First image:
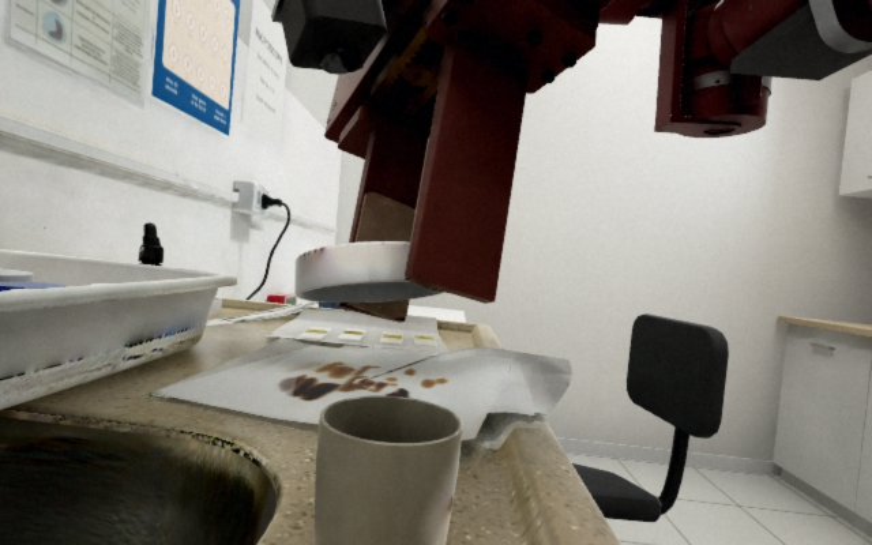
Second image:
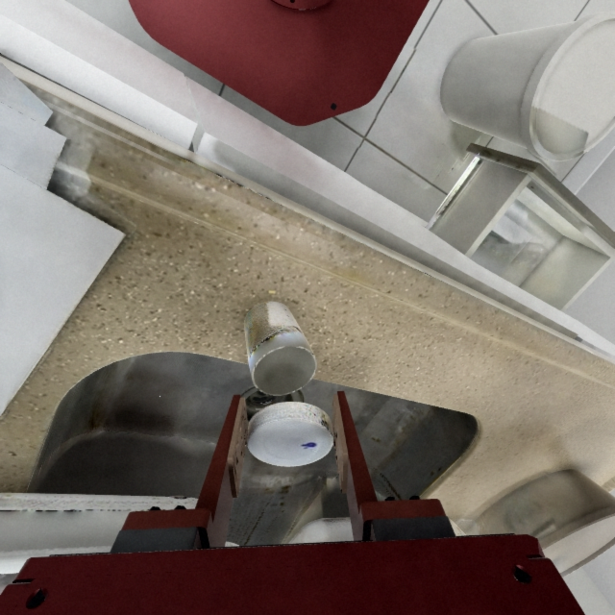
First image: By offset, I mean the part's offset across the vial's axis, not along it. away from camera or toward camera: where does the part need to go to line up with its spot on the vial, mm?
toward camera, 2.5 mm
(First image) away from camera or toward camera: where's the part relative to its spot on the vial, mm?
away from camera, 2.5 mm
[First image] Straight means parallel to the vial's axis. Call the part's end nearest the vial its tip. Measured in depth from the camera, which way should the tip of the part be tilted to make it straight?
Away from the camera
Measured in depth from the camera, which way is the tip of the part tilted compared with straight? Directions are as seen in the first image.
Toward the camera
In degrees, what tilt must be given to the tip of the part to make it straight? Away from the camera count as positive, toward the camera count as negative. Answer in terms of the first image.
+12°
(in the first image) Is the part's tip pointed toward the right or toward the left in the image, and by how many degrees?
Toward the right, 8°
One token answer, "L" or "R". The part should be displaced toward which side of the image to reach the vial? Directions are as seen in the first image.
R
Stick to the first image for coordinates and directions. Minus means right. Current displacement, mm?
7.9 mm
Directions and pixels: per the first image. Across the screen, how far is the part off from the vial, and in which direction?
7.9 mm to the left
